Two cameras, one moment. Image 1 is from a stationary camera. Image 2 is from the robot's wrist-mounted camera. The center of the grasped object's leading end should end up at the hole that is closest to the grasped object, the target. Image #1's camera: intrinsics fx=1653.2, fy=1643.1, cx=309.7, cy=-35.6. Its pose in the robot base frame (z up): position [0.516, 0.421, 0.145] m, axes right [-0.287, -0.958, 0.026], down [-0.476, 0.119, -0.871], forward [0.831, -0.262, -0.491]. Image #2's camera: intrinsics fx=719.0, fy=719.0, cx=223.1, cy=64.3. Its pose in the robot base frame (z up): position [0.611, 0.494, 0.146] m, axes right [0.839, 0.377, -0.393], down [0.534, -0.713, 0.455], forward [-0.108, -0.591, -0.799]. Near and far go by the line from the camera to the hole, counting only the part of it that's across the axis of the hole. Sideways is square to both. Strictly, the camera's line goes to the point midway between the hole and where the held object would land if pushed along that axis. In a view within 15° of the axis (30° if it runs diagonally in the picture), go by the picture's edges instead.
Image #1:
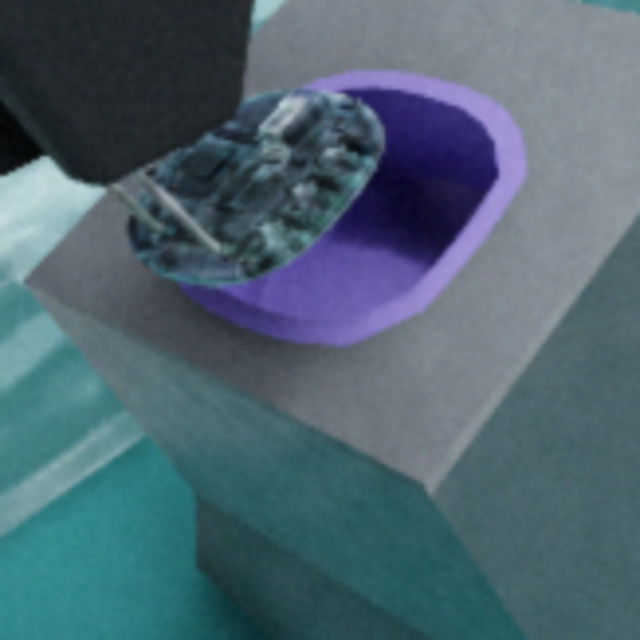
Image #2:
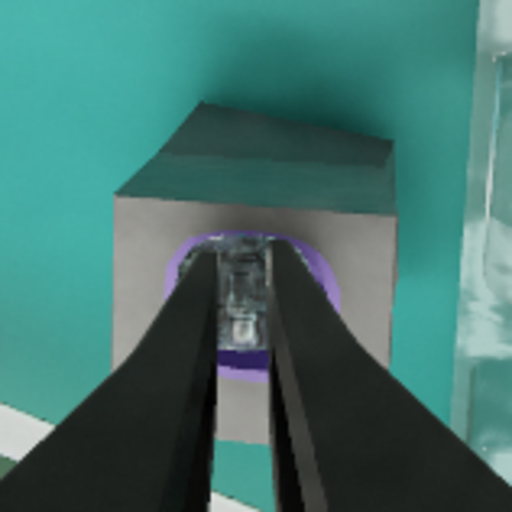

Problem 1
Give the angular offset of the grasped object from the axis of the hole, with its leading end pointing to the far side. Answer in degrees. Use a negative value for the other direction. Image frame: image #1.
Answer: -6.3
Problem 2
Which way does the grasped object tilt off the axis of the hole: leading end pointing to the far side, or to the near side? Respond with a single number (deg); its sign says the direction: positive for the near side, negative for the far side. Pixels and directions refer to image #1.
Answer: +6.3
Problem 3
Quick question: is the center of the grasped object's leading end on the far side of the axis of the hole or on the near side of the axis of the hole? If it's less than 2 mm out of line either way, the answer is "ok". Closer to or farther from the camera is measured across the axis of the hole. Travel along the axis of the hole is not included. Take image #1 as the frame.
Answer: near side
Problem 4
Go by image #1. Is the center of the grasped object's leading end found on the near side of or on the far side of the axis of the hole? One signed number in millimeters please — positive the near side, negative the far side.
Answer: +3.0
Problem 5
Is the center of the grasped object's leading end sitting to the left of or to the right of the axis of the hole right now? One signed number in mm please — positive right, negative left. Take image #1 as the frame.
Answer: -5.6
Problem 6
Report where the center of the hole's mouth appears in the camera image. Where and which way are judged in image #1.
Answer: [340, 195]
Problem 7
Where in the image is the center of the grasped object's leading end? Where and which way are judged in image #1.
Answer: [255, 185]
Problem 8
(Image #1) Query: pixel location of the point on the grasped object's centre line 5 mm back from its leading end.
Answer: [224, 143]
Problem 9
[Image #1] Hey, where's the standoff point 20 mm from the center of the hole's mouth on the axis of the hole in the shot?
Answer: [237, 30]
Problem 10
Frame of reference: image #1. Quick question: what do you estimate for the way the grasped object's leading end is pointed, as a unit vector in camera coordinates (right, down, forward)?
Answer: [0.50, 0.75, 0.43]
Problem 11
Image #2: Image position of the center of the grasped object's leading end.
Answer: [243, 292]
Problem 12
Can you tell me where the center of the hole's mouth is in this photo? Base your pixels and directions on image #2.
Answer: [249, 307]
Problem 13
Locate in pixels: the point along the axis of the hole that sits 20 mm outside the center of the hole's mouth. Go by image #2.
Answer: [235, 360]
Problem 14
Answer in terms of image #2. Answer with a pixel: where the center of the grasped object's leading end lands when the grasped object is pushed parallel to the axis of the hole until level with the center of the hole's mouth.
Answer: [248, 274]
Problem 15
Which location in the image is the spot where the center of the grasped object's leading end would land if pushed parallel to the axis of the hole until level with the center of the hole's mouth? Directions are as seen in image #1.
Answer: [298, 249]
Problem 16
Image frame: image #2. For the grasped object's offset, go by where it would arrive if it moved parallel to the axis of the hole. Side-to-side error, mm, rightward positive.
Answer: -1.7 mm
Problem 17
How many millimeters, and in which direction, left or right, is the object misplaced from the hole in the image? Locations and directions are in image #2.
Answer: 1.7 mm, left
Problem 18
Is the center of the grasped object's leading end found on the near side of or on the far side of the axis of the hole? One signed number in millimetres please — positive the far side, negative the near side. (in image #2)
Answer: -6.1
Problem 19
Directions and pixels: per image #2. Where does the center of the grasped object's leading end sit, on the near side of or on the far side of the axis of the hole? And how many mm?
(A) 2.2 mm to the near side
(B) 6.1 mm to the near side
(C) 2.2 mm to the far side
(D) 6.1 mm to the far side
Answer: B
